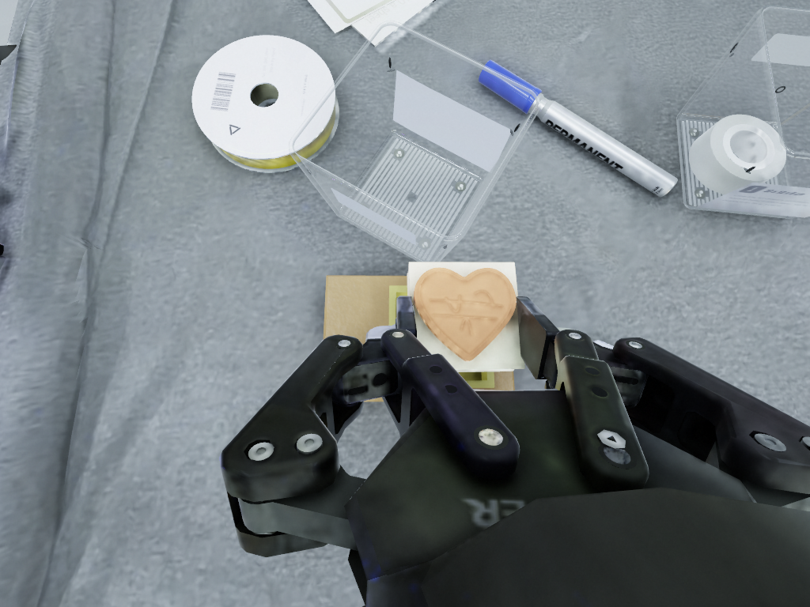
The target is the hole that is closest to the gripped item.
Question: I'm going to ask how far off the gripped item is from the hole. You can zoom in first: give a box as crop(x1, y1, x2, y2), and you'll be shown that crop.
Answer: crop(340, 240, 550, 450)
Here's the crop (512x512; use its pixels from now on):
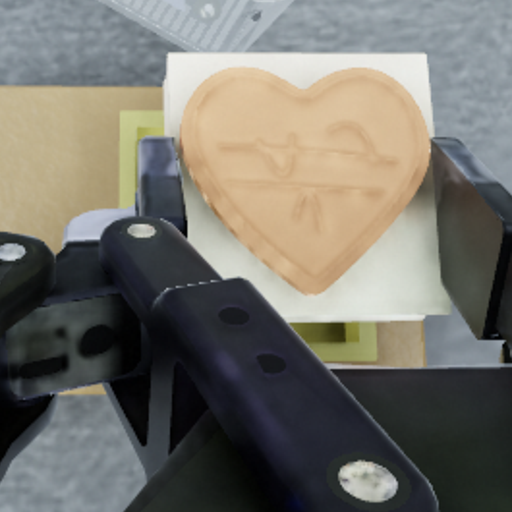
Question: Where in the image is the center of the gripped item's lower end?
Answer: (288, 198)
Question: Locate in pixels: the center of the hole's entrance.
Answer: (245, 232)
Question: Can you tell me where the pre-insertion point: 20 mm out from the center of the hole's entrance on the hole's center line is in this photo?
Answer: (256, 219)
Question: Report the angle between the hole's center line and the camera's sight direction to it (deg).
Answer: 10°
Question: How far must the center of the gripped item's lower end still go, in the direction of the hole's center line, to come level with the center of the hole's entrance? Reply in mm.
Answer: Hard to tell when looking along the axis: roughly 13 to 35 mm. A look from the side would settle it.
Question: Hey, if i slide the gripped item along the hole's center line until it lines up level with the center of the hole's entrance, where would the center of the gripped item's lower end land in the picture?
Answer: (268, 217)
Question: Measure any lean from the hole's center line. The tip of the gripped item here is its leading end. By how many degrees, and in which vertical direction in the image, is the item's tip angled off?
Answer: 2° down
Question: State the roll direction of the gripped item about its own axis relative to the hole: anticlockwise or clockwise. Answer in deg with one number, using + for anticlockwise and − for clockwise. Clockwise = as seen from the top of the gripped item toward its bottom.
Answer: +1
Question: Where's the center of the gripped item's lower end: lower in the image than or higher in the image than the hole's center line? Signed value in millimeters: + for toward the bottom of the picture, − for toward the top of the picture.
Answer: -3
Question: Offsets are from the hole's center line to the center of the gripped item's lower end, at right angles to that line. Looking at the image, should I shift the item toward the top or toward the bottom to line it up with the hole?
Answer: Shift it toward the bottom of the image.
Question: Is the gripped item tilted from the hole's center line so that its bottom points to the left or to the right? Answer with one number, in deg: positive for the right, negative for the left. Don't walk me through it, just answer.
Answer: -1
